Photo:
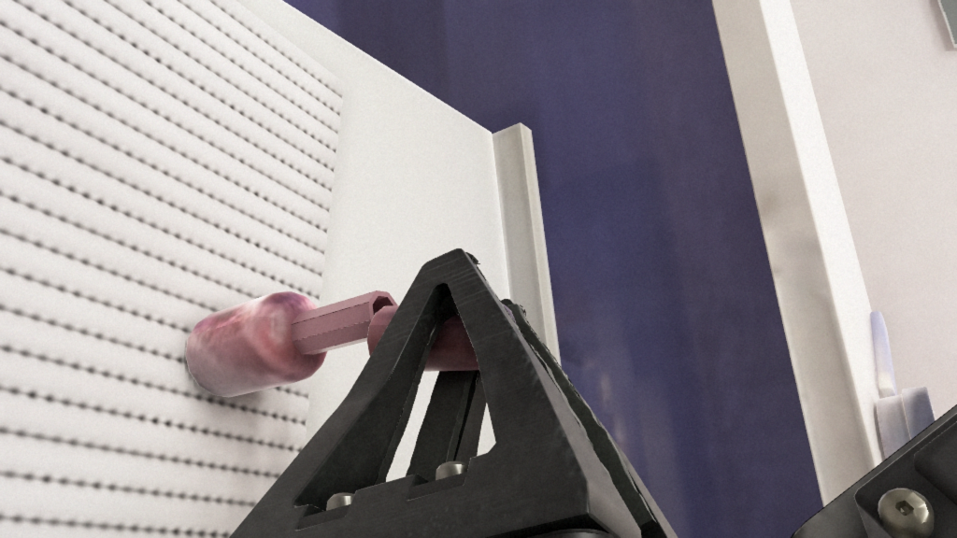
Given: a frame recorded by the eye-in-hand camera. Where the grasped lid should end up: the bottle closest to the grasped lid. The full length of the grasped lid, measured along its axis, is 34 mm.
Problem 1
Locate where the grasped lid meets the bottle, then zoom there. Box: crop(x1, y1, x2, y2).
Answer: crop(310, 220, 530, 440)
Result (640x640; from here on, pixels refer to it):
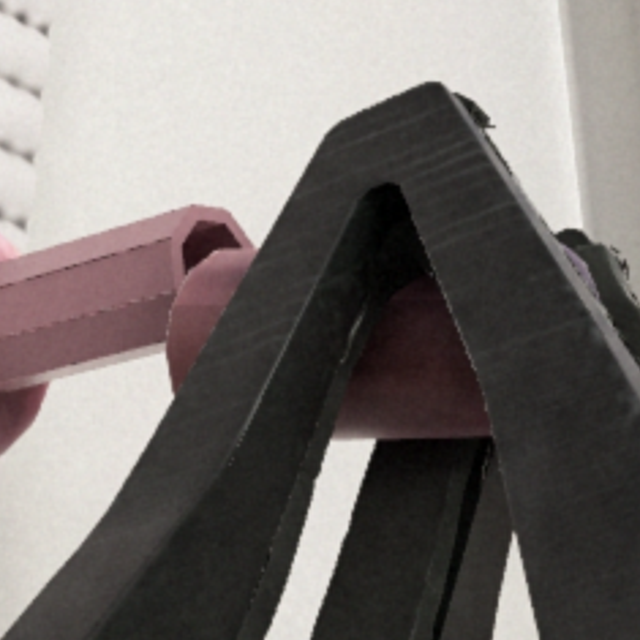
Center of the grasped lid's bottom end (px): (224, 345)
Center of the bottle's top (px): (216, 268)
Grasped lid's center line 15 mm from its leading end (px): (365, 341)
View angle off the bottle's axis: 50°
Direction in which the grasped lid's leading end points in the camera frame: [-0.84, 0.07, 0.54]
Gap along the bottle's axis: 6 mm
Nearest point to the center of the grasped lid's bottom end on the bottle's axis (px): (266, 254)
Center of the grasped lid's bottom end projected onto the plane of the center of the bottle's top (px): (173, 358)
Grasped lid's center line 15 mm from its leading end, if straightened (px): (363, 311)
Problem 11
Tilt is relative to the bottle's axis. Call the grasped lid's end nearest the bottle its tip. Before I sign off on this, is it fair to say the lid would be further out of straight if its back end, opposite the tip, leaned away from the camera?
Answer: No
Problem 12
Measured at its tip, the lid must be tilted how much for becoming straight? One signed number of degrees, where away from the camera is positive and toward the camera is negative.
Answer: -2°
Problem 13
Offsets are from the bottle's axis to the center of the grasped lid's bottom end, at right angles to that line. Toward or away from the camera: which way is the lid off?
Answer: Toward the camera
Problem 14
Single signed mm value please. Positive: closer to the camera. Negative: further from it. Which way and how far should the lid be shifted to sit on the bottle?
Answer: -9
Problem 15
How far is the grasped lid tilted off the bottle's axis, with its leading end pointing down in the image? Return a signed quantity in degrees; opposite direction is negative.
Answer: -9
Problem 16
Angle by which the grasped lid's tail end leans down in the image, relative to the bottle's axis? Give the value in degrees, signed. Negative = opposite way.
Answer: 9
